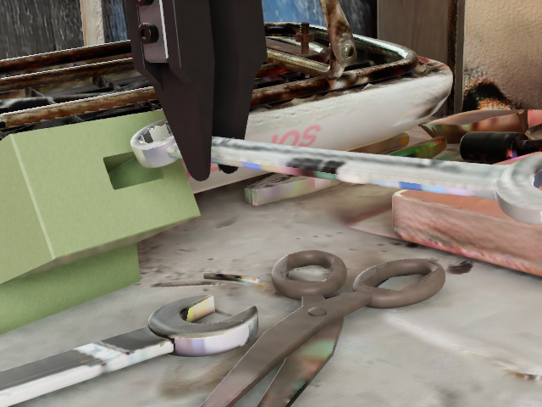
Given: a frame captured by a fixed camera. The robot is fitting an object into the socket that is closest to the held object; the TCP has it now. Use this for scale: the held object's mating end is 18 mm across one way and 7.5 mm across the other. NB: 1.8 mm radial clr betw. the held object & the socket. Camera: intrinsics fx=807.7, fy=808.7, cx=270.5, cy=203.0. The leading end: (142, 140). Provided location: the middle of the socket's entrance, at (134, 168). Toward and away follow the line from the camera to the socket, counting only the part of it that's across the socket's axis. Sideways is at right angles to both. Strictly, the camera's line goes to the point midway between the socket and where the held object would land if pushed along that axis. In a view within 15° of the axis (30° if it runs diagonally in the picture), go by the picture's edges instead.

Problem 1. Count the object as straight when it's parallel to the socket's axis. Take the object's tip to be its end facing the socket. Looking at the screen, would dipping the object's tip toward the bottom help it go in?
Yes
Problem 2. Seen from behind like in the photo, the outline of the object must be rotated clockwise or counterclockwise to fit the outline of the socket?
clockwise
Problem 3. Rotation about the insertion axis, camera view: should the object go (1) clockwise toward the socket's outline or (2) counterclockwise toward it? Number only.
1
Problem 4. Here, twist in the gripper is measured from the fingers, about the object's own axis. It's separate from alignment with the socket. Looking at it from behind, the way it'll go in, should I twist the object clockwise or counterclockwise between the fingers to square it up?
clockwise
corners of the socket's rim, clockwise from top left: (102, 157), (153, 147), (164, 177), (113, 190)
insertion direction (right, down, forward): [-0.67, 0.27, 0.69]
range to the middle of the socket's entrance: 26.8 cm
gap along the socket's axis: 0.8 cm
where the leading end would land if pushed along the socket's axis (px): (128, 148)
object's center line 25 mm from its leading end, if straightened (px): (189, 113)
